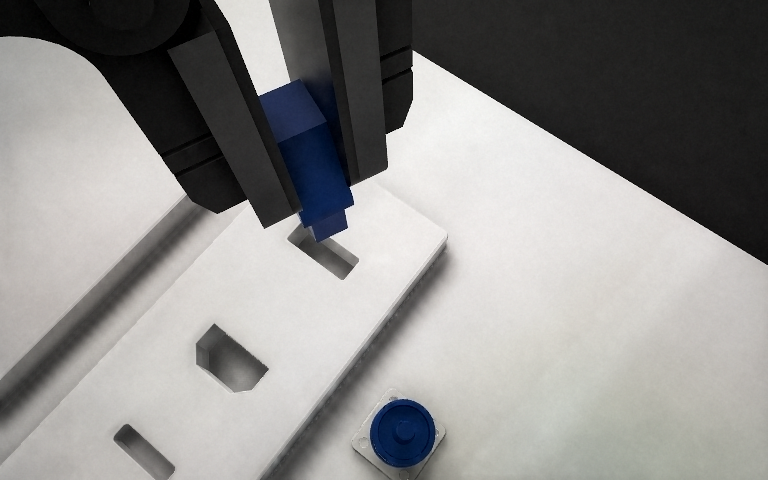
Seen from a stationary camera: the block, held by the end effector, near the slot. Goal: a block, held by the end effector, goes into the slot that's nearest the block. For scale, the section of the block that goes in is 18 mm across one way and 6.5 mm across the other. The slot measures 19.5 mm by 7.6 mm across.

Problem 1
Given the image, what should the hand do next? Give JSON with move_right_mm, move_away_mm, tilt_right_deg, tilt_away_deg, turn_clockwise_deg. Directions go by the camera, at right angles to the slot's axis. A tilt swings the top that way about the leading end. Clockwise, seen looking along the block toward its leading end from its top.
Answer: {"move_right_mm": -0.4, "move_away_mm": 6.0, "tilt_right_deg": 2, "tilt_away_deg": -4, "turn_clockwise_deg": -25}
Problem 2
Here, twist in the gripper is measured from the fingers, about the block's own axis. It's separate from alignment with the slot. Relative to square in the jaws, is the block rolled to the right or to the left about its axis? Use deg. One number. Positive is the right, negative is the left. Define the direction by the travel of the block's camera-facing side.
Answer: -1
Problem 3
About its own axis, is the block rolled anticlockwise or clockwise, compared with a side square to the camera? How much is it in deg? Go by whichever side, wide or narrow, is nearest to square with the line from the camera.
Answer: 11° anticlockwise
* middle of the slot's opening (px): (323, 249)
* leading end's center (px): (312, 198)
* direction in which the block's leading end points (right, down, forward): [0.03, 0.43, 0.90]
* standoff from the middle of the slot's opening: 42.2 mm
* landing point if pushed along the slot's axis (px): (329, 269)
